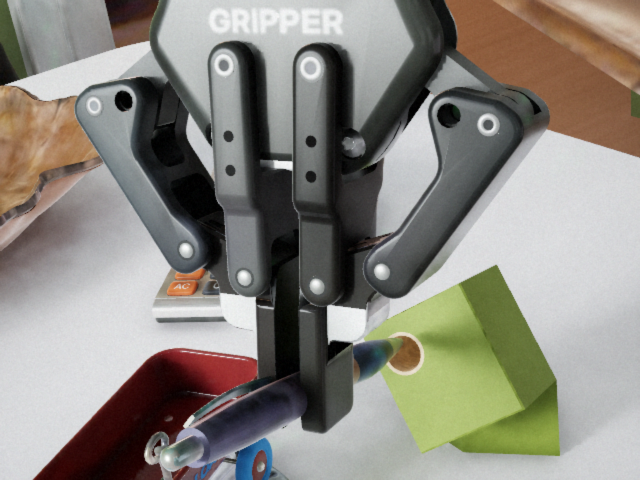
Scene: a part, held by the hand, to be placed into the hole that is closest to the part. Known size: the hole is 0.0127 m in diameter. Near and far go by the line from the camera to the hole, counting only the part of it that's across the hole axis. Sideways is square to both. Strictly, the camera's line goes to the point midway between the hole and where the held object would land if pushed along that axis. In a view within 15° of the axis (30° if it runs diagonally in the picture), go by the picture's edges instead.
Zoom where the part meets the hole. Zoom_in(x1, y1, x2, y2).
zoom_in(350, 280, 470, 400)
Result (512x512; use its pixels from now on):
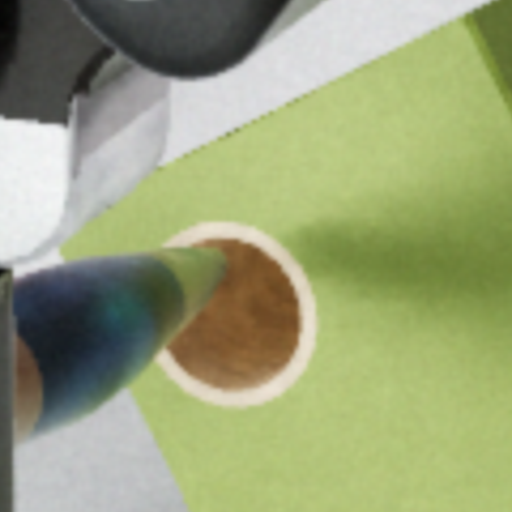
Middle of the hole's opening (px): (228, 314)
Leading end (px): (214, 263)
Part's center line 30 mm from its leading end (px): (59, 342)
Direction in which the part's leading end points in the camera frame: [0.44, -0.12, 0.89]
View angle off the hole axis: 26 degrees
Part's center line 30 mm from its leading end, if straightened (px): (61, 349)
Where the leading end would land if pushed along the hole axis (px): (249, 244)

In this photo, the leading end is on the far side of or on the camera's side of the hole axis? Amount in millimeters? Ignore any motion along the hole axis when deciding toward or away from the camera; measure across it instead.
Camera's side, 4.8 mm

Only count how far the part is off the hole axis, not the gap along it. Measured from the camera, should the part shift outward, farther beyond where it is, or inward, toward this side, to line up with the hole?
Outward
